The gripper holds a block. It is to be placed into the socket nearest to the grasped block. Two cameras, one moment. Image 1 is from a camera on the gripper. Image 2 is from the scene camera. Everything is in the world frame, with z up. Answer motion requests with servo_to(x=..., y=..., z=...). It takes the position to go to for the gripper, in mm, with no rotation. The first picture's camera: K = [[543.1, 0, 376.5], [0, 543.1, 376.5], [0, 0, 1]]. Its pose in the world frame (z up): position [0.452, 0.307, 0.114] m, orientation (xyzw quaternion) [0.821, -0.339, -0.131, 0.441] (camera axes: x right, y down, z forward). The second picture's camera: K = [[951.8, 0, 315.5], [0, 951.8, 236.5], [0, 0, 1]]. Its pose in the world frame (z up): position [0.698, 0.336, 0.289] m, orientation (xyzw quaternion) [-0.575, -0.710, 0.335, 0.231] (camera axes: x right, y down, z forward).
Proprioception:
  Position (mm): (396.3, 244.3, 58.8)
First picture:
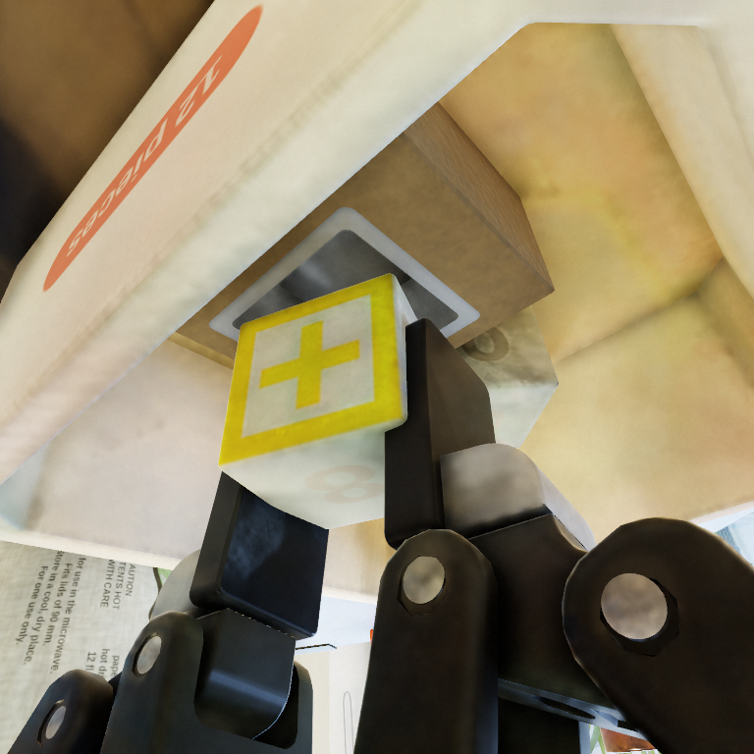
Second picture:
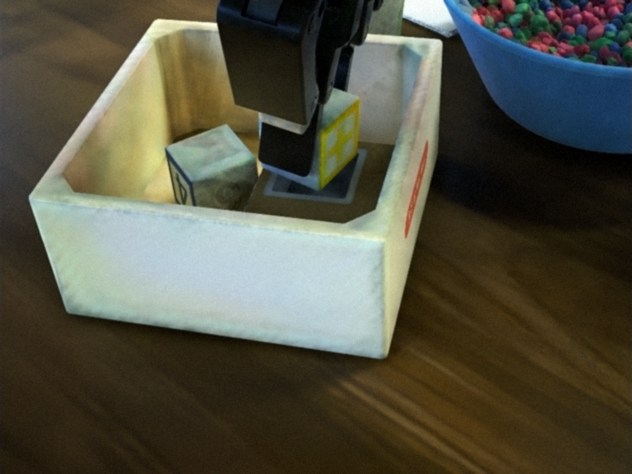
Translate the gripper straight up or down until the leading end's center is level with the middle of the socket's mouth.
servo_to(x=396.3, y=244.3, z=56.5)
